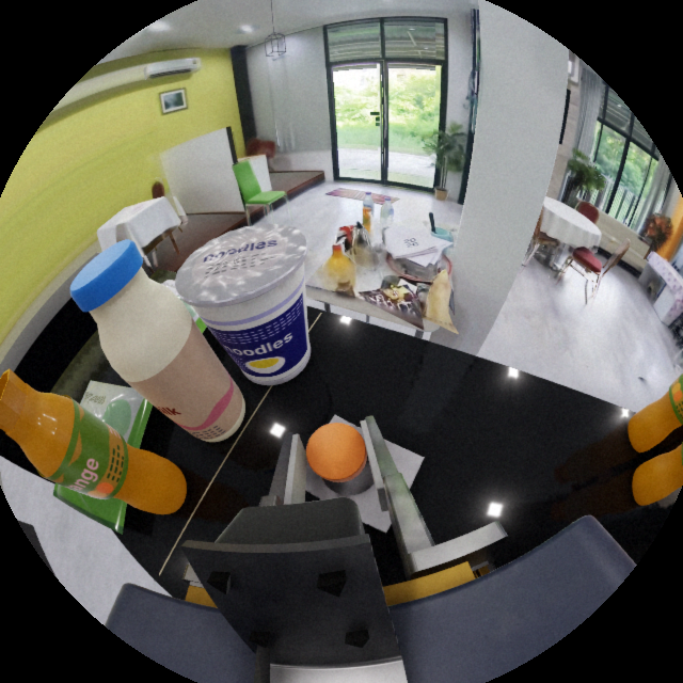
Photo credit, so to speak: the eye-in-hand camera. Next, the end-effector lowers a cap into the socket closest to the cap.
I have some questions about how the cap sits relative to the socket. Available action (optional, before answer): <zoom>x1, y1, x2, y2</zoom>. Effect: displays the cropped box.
<zoom>300, 380, 460, 540</zoom>
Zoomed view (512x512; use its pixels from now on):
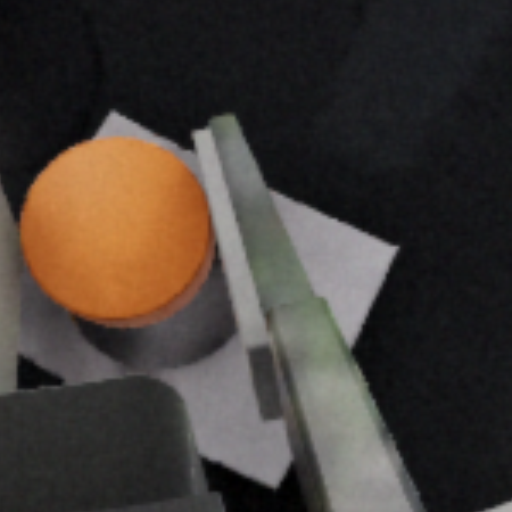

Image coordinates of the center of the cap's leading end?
(126, 242)

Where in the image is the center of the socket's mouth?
(158, 277)

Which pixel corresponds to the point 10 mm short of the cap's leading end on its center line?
(119, 233)

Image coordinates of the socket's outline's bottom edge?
(159, 370)

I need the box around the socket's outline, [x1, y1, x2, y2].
[62, 189, 254, 369]

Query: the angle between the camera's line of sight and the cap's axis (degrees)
11

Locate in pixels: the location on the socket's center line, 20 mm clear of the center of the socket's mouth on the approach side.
(156, 253)

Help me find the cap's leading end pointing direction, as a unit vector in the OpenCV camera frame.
[0.11, 0.57, 0.82]

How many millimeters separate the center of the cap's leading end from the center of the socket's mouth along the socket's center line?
Unclear when looking along the axis: roughly 2 to 19 mm. A side view would settle it.

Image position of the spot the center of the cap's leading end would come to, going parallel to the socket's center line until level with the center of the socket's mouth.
(128, 249)

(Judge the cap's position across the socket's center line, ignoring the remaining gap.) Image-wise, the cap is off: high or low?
High

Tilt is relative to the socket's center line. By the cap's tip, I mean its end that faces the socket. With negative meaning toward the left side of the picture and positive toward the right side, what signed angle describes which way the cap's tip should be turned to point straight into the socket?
-4°
